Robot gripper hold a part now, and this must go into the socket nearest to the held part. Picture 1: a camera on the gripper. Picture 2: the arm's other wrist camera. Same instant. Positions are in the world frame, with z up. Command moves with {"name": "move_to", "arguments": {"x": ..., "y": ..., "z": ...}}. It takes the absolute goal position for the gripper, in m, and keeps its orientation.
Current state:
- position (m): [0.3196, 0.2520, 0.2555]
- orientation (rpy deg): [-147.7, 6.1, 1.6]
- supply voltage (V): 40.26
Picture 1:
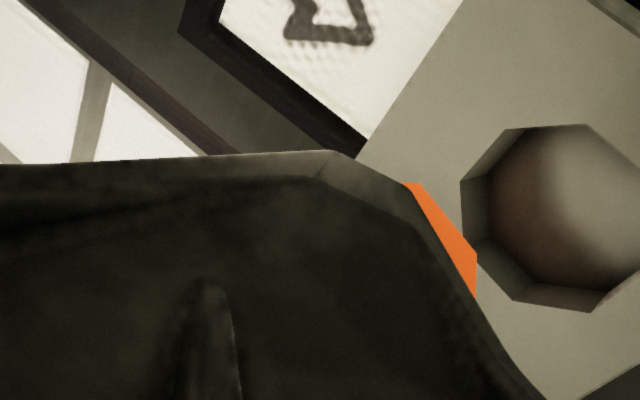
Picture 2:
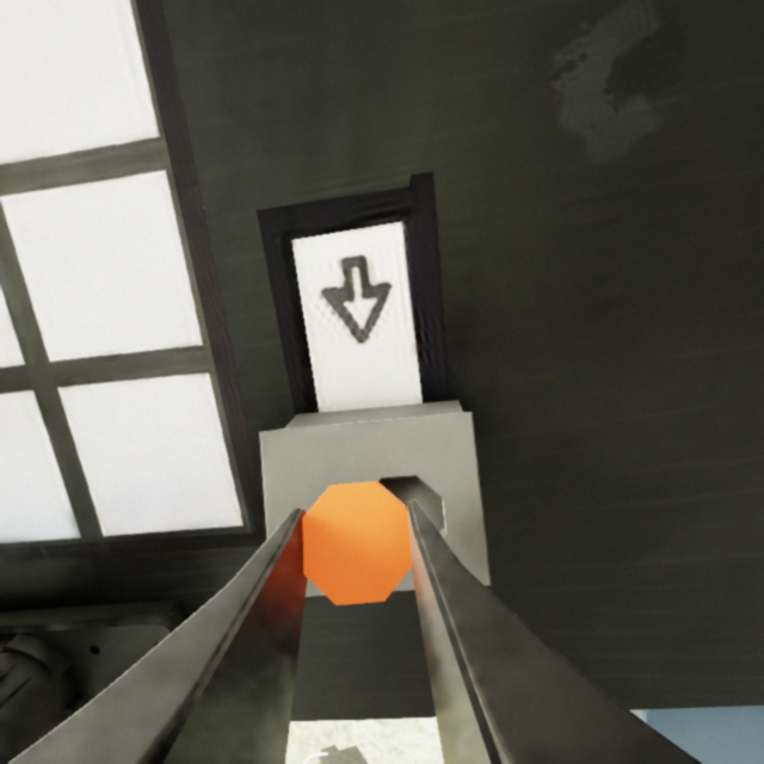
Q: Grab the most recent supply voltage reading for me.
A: 40.26 V
